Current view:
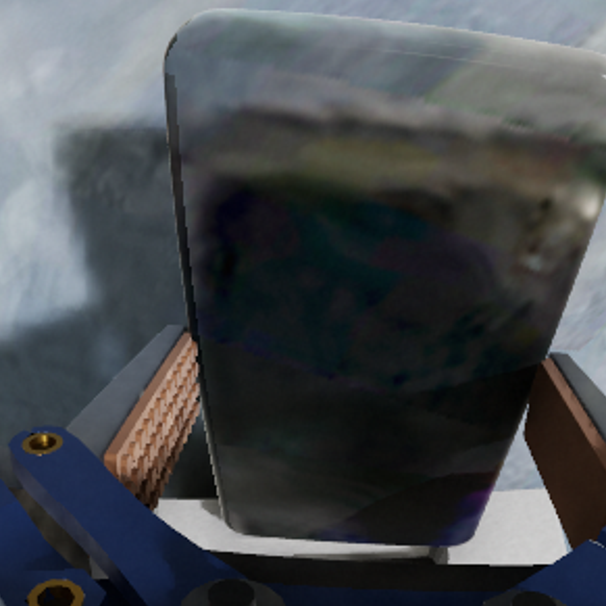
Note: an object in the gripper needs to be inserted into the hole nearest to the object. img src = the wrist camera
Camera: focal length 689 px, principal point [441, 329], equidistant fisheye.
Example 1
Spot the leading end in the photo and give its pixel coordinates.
[348, 533]

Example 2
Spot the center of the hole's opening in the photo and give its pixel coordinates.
[322, 556]

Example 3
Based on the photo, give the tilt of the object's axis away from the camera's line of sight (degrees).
28°

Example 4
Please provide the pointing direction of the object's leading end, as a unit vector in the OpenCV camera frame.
[-0.15, 0.70, 0.70]

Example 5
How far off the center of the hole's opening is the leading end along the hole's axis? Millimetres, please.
6 mm

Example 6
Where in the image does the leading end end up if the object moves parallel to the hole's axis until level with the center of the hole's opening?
[347, 540]

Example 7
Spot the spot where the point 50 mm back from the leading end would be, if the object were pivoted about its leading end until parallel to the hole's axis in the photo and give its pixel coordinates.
[357, 455]

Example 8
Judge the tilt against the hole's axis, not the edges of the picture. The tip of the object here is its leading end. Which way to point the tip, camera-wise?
Away from the camera.

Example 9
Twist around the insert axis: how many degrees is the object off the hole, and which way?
6°, clockwise

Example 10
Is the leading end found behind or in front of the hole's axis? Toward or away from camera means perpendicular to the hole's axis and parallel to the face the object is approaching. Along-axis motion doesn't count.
behind

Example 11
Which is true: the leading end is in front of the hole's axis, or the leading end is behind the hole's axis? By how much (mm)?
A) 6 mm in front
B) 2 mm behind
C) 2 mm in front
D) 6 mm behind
D

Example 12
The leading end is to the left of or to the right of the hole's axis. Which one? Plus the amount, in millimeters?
right, 8 mm

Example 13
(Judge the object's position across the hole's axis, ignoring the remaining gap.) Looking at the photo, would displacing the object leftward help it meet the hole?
Yes

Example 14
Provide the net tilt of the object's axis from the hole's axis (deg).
4°
